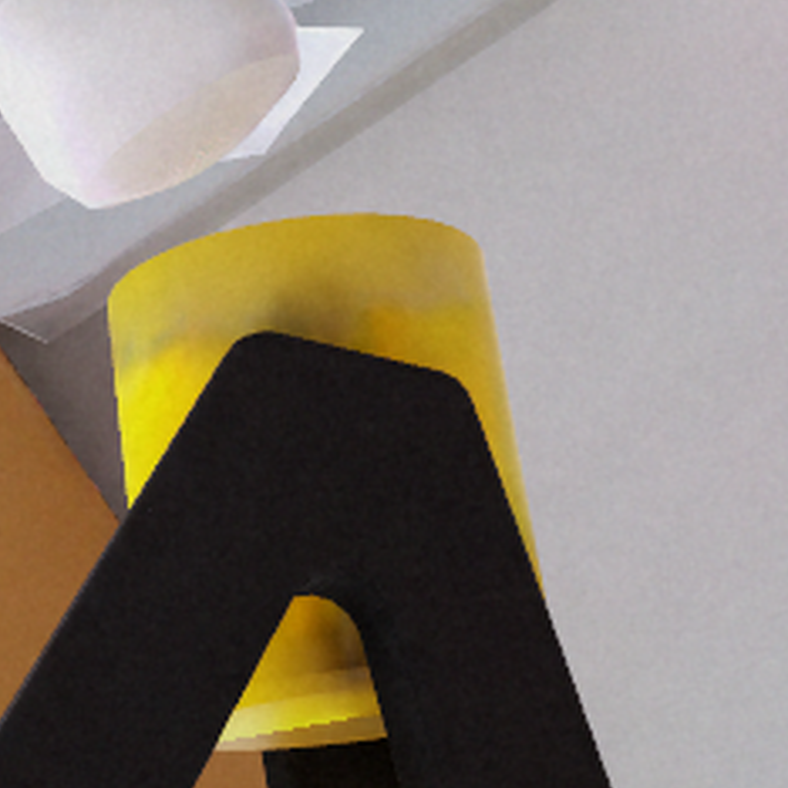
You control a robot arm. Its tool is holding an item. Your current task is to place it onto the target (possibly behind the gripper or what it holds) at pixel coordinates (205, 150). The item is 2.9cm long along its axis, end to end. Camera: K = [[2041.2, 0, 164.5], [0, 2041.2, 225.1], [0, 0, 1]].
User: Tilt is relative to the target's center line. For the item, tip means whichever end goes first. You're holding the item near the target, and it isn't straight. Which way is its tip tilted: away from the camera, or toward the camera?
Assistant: away
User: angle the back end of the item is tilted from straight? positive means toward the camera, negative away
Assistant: +12°
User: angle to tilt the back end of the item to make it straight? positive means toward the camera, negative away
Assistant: -12°
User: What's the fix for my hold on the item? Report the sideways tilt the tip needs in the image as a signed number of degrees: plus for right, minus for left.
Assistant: -24°
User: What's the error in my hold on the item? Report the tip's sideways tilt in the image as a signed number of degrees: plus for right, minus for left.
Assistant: 24°
